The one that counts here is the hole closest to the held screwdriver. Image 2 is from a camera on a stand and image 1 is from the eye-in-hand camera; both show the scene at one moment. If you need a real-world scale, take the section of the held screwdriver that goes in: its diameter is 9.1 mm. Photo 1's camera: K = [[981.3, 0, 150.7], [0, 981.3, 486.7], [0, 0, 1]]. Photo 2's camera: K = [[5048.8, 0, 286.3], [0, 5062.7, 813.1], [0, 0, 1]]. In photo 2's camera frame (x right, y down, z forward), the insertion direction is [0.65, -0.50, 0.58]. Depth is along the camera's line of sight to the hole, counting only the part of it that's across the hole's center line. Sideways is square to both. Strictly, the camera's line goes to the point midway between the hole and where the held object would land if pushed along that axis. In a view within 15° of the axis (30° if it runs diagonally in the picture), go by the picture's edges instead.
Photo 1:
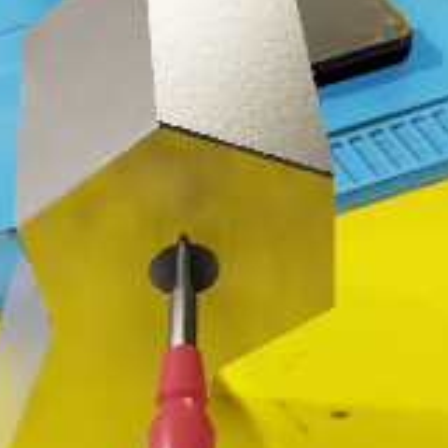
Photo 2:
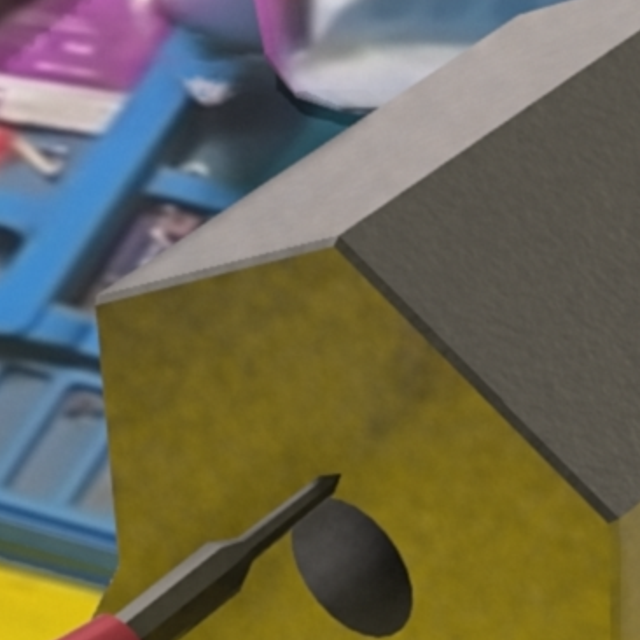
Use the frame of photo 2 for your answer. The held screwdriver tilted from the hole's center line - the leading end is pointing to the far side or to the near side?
near side

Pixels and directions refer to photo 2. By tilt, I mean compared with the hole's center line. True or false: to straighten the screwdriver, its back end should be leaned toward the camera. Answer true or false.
true

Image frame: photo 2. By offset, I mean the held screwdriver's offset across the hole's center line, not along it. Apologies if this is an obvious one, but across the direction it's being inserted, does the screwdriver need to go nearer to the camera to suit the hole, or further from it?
further

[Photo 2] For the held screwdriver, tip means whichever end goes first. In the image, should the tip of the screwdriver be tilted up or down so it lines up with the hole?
down

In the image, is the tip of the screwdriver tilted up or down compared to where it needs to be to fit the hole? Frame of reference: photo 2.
up

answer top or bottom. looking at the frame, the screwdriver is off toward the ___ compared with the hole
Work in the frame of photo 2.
top

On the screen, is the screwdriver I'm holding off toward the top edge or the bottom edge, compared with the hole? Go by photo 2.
top
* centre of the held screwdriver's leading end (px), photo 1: [183, 231]
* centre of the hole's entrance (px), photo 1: [184, 270]
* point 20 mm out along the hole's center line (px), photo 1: [193, 375]
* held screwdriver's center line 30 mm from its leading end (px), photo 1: [181, 423]
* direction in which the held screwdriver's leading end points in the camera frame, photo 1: [0.02, -0.91, 0.41]
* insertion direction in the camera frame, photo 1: [-0.05, -0.83, 0.55]
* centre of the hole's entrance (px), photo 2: [351, 567]
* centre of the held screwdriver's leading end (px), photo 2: [342, 473]
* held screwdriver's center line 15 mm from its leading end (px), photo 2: [179, 602]
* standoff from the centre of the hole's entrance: 1.5 mm
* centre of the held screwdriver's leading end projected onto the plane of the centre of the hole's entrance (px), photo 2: [357, 462]
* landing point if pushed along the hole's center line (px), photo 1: [183, 223]
